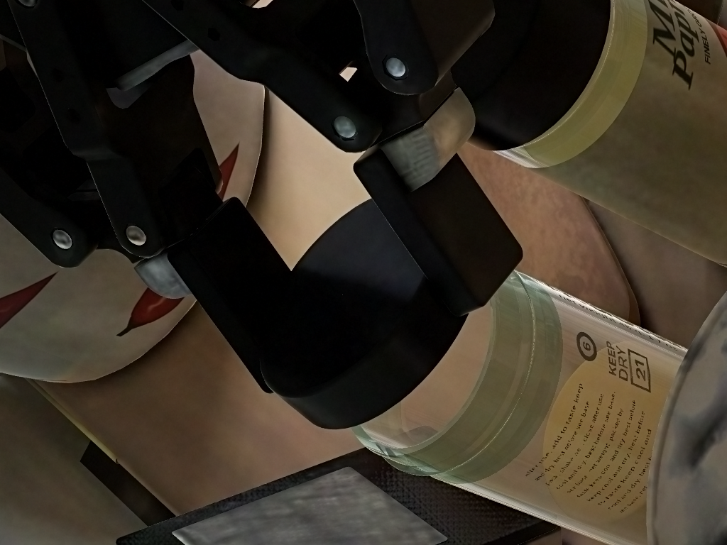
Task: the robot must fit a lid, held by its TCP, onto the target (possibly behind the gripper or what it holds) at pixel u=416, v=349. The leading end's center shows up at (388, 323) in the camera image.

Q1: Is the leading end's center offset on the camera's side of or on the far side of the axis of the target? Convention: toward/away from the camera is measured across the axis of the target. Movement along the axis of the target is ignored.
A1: far side
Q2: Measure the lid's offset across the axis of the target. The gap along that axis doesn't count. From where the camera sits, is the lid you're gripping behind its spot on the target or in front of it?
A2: Behind
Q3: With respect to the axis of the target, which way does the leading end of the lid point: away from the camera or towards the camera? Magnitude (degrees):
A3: towards, 9°
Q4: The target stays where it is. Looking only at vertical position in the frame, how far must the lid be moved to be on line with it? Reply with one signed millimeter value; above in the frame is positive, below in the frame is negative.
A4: -2.7 mm
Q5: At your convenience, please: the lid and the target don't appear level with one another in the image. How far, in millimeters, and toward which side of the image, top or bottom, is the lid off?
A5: Toward the top, 2.7 mm
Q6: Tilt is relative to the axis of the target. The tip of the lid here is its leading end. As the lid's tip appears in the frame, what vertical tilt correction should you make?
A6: Tip tilted up
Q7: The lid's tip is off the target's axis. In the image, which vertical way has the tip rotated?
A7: Down
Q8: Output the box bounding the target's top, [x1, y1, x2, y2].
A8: [339, 242, 496, 458]
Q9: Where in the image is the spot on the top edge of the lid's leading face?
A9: (458, 221)
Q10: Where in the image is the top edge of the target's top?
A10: (459, 245)
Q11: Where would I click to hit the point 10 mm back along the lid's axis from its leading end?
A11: (354, 296)
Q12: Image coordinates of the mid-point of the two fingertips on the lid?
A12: (401, 339)
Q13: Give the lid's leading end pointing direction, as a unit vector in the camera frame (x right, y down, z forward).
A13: [0.68, 0.55, 0.48]
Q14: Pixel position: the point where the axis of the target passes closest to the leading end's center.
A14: (389, 338)
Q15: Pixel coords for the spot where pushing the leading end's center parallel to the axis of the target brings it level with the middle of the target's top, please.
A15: (415, 334)
